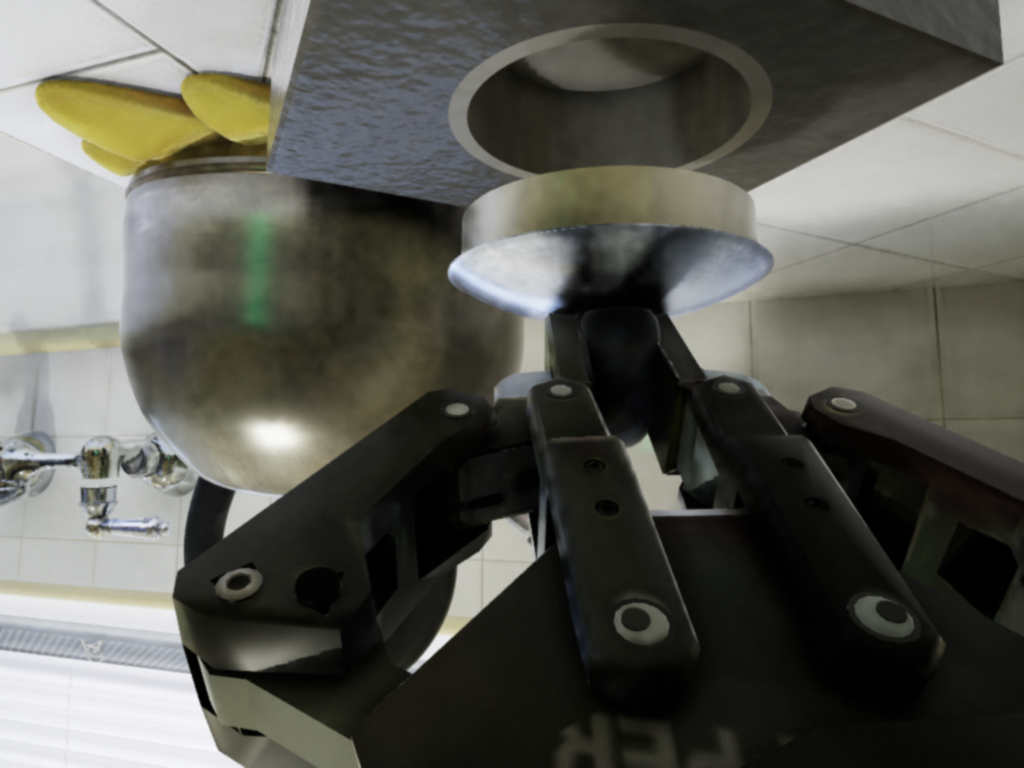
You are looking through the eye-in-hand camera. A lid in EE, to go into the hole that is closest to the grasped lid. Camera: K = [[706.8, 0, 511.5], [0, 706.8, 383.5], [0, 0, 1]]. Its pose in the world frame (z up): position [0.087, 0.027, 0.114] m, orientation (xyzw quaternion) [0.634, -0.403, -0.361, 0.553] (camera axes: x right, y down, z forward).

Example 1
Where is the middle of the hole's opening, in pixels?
[605, 122]
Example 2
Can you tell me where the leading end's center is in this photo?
[604, 225]
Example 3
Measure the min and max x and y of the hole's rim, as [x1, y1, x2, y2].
[467, 37, 751, 180]
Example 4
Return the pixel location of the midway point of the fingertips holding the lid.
[603, 350]
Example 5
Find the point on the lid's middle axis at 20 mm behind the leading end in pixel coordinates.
[605, 307]
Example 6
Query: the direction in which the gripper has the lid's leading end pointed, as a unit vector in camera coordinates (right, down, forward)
[0.00, -0.99, 0.11]
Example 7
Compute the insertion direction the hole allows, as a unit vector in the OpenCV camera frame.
[0.01, -0.99, 0.13]
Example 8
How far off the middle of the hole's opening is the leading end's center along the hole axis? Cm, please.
3.66 cm
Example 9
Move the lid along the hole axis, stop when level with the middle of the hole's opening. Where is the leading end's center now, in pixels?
[604, 81]
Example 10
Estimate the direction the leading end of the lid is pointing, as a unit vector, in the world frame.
[0.01, 0.02, -1.00]
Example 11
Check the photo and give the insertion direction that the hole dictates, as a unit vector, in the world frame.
[0.00, 0.00, -1.00]
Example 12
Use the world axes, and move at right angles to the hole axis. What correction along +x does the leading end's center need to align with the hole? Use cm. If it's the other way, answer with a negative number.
-1.73
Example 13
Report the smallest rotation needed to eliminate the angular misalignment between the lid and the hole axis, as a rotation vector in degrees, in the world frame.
[-1, 1, 0]
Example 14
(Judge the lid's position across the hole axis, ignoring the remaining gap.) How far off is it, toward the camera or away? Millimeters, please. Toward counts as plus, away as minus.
+20.7 mm
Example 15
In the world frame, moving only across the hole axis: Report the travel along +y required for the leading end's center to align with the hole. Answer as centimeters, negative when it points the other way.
-1.12
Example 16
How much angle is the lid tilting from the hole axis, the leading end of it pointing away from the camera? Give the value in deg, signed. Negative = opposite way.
-1
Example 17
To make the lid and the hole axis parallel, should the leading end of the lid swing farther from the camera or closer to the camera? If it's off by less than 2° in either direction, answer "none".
none
